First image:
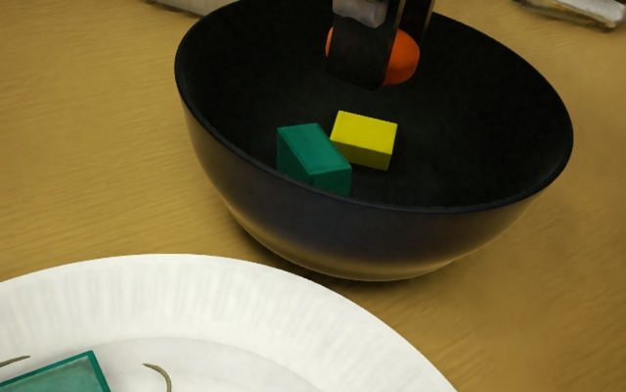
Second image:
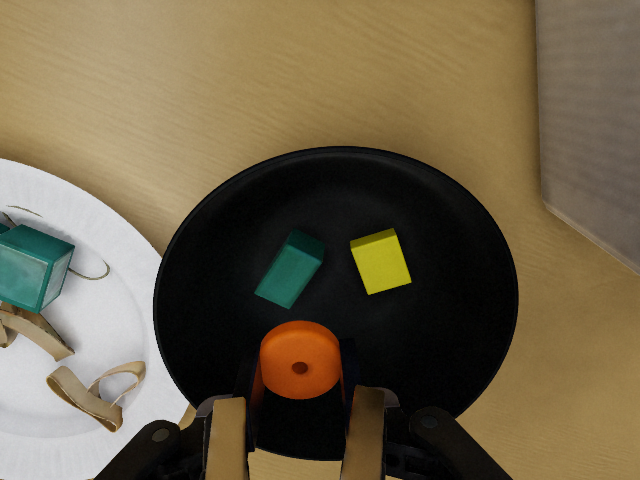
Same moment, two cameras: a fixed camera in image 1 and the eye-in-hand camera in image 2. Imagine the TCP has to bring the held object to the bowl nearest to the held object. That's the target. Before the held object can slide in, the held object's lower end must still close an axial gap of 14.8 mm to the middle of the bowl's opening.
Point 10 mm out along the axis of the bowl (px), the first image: [382, 55]
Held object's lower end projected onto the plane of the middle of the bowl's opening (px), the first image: [361, 93]
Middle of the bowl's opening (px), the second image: [337, 330]
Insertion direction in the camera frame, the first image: [-0.16, 0.75, 0.64]
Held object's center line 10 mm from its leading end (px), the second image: [299, 368]
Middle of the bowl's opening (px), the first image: [377, 76]

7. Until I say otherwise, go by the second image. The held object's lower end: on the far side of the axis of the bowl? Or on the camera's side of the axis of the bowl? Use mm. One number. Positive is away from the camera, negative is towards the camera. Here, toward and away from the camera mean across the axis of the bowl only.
0.6
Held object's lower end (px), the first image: [369, 62]
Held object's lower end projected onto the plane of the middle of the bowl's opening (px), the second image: [300, 333]
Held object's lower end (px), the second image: [300, 353]
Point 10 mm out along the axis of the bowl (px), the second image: [339, 342]

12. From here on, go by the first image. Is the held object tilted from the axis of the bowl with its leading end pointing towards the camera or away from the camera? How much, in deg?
Away, 1°

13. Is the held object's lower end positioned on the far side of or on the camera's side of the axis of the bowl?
Camera's side

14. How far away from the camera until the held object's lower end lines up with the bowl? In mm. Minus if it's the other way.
17.0
